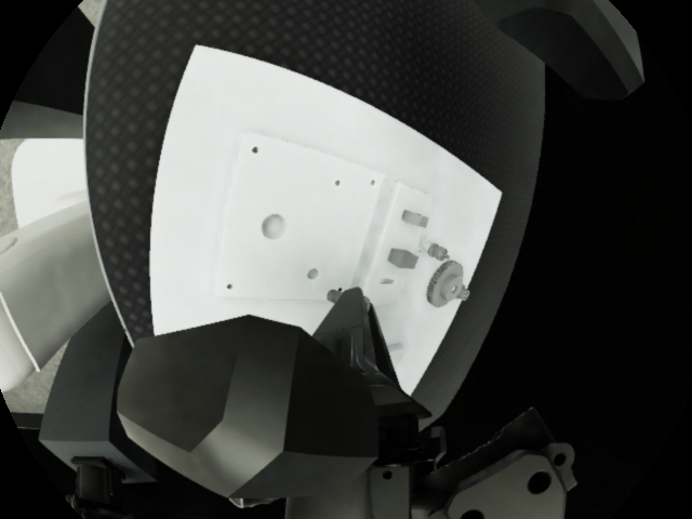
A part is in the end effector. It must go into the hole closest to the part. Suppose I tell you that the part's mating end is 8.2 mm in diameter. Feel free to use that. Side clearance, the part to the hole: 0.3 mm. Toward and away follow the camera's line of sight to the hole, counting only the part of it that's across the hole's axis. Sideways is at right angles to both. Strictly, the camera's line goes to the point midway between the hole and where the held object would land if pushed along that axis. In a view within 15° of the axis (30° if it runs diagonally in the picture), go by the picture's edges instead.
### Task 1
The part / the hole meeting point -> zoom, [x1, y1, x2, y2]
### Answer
[270, 230, 380, 340]
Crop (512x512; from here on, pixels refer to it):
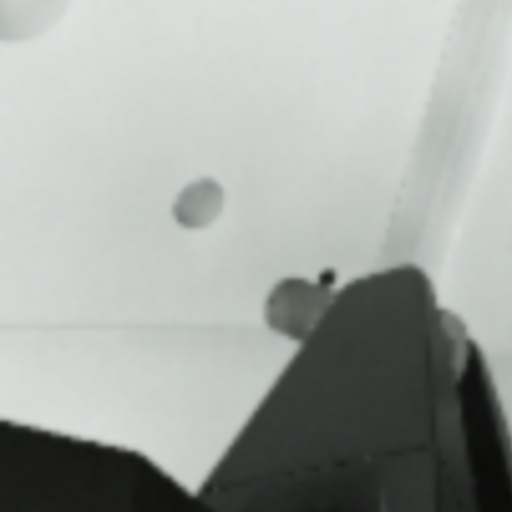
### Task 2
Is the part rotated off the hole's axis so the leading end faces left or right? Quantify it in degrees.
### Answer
Hard to tell from this view: somewhere between 39 degrees left and 6 degrees left. A closer look or another angle would help.
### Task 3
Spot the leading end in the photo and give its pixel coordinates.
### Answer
[286, 304]
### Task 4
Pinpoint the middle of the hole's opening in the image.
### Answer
[200, 204]
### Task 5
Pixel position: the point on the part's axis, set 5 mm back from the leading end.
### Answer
[310, 313]
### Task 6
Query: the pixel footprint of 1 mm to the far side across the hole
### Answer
5.0
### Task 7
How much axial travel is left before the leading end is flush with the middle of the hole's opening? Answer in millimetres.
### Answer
31.7 mm
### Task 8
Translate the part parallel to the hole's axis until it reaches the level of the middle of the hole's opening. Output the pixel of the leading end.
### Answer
[195, 206]
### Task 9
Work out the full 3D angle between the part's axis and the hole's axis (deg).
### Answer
18 degrees
